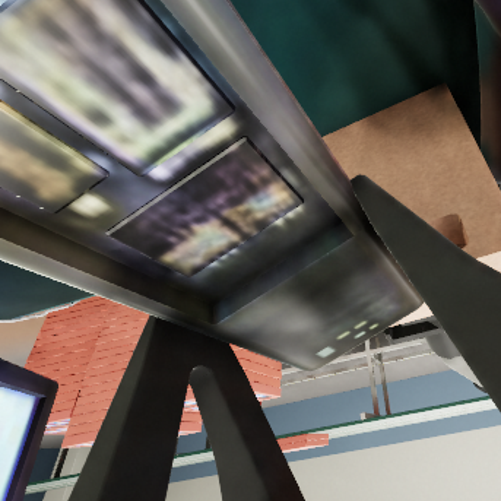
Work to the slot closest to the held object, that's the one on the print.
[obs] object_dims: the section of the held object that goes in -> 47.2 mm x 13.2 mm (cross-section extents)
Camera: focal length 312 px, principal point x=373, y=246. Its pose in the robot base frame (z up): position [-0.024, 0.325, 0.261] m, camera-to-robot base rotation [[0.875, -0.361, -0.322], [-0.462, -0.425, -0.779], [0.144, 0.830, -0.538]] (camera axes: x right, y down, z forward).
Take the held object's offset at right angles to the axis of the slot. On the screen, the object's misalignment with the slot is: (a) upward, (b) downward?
(b) downward

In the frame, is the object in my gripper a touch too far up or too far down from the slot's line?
down

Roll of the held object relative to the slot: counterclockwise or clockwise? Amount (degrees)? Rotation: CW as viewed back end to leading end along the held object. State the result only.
16 deg counterclockwise

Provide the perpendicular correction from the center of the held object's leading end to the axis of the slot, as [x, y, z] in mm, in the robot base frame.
[17.5, -2.1, -26.9]

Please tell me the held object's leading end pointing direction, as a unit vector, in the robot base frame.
[-0.09, -0.99, 0.07]

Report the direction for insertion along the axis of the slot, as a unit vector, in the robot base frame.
[-0.12, -0.99, 0.00]

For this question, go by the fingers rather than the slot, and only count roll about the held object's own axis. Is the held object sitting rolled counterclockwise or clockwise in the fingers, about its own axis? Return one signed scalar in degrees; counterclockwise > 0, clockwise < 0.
0

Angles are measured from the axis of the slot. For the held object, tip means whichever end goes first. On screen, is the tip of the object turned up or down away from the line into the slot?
down

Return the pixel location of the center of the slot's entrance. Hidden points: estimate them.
x=400, y=249

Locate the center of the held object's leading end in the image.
x=363, y=325

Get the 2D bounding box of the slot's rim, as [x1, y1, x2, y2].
[340, 211, 471, 285]

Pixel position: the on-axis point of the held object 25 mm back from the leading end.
x=326, y=296

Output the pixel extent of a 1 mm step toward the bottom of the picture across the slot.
2.3

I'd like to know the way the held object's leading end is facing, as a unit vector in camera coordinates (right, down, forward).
[0.39, 0.51, 0.76]

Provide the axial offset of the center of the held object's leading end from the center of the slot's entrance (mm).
3.9

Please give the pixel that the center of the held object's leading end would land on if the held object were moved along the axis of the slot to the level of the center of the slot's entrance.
x=368, y=328
